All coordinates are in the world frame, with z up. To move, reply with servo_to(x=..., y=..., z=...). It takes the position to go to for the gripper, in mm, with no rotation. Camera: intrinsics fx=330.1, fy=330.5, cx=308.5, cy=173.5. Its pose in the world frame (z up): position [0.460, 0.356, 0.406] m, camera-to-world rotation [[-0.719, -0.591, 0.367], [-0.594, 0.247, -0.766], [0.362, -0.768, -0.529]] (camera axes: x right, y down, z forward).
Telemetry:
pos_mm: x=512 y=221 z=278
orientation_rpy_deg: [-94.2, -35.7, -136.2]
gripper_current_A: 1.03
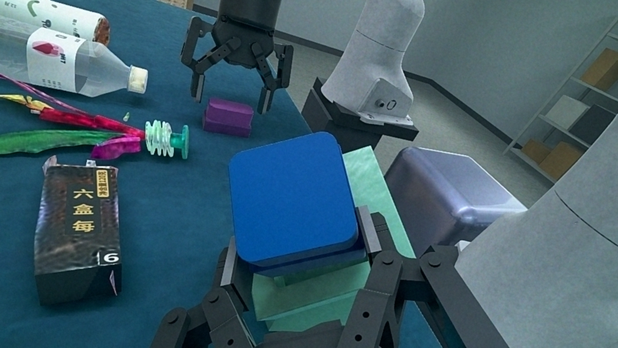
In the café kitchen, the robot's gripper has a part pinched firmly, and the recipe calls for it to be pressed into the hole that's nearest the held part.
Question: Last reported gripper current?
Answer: 1.03 A

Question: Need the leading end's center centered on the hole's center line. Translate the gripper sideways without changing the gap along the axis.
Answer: servo_to(x=509, y=222, z=277)
